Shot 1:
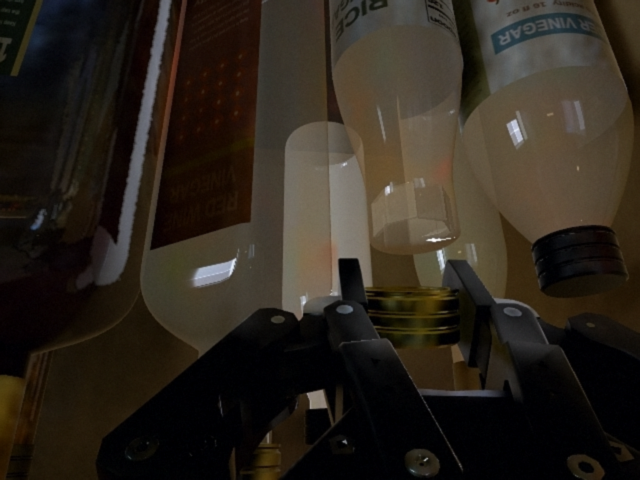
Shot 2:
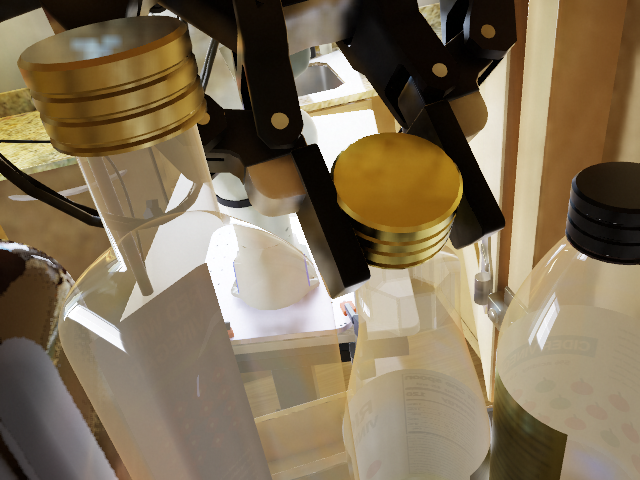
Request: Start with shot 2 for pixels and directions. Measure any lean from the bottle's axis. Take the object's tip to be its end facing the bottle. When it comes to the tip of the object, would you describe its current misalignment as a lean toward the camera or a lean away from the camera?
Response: Away
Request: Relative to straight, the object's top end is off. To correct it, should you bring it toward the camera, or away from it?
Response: away
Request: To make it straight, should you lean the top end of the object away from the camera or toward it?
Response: away
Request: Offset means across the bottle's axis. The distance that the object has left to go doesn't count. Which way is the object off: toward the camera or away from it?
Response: Toward the camera, 2 mm.
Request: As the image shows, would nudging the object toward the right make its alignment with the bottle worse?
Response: No
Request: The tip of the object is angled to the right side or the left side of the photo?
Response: It is angled to the left side.
